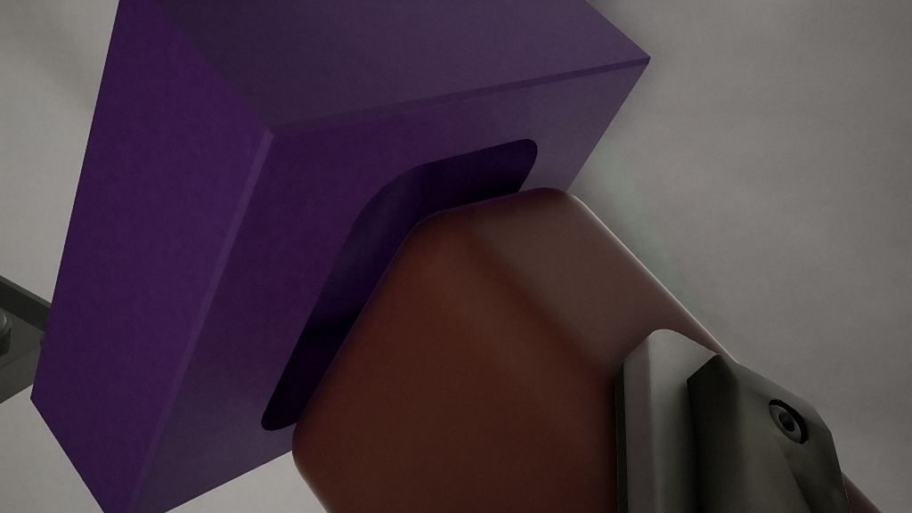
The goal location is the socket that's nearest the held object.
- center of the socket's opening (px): (397, 292)
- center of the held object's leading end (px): (409, 307)
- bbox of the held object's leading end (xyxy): [282, 177, 542, 430]
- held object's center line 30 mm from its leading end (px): (537, 462)
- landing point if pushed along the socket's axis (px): (400, 297)
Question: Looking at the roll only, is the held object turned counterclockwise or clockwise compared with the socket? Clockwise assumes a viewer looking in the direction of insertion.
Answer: clockwise
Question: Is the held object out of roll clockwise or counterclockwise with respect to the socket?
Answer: clockwise
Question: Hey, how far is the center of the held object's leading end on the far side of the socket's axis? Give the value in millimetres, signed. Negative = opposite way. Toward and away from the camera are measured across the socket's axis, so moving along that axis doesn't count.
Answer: 2.3
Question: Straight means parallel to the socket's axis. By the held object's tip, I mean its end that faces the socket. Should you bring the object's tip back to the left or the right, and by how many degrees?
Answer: The left, 2°
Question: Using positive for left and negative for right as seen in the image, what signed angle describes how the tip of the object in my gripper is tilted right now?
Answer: -2°
